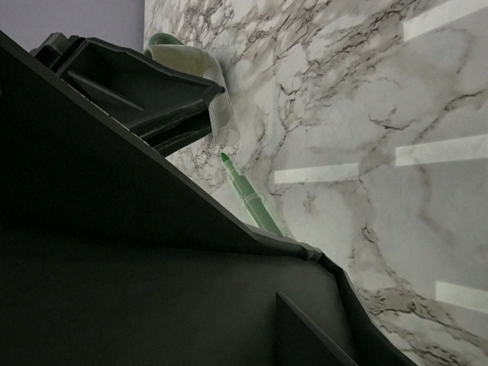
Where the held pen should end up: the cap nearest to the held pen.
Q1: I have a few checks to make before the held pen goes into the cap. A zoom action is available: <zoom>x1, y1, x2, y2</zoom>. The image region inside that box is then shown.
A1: <zoom>160, 100, 280, 220</zoom>
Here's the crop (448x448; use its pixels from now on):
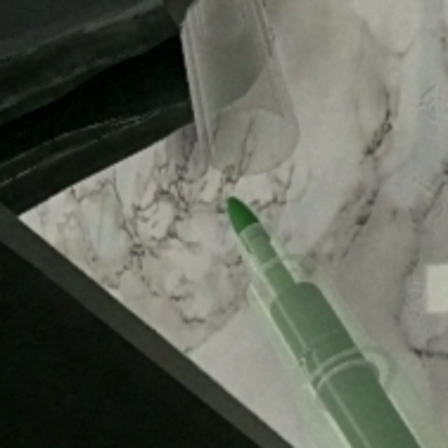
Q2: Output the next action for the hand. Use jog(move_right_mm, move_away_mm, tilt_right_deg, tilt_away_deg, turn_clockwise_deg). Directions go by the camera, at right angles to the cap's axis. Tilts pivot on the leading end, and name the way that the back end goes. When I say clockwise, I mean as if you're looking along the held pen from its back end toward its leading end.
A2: jog(3.3, 0.8, -14, 4, 0)
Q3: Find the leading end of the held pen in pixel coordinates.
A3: (229, 198)
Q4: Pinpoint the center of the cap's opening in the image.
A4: (250, 141)
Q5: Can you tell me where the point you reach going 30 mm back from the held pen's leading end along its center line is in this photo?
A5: (363, 410)
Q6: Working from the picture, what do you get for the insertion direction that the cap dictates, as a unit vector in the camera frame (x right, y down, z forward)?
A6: [-0.20, -0.77, 0.61]
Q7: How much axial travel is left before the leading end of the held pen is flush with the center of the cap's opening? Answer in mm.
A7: 8.0 mm
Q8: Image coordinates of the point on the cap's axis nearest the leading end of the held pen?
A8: (263, 196)
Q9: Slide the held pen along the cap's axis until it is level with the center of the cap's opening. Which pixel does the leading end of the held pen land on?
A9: (217, 142)
